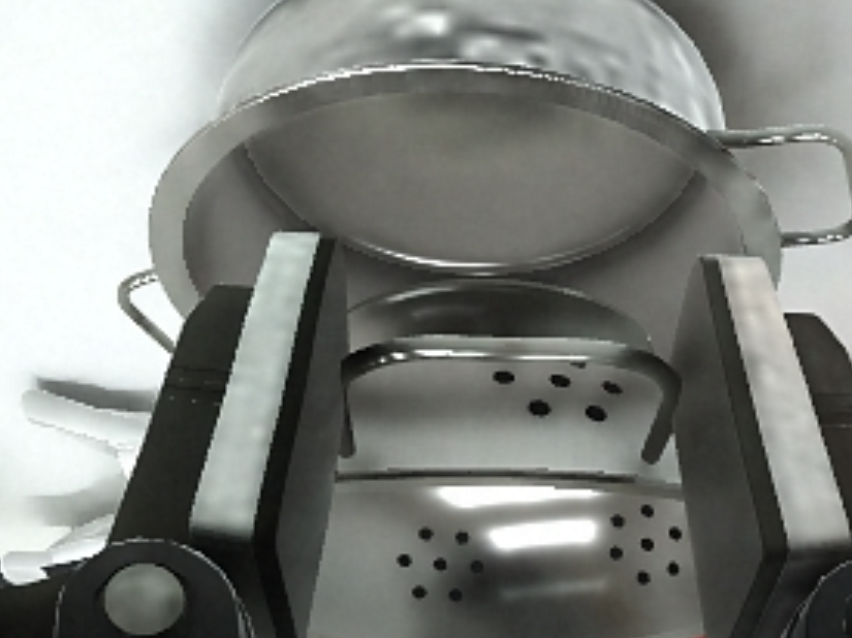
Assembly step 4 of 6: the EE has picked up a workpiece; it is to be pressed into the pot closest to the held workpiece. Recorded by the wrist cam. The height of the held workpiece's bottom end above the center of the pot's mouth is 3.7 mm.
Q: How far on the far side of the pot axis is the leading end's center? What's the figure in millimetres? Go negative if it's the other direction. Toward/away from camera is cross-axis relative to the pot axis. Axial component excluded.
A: 16

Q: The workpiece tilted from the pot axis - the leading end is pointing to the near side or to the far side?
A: Near side

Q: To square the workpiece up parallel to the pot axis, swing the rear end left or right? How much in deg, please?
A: Left, 1°

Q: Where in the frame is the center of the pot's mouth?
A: (462, 296)

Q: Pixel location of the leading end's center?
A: (486, 368)

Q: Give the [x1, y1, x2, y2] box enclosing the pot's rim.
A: [178, 95, 749, 423]

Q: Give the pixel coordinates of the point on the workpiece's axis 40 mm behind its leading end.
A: (488, 596)

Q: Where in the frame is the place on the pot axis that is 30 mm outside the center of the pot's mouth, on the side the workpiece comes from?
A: (455, 469)

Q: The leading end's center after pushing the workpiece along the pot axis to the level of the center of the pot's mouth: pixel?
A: (487, 350)
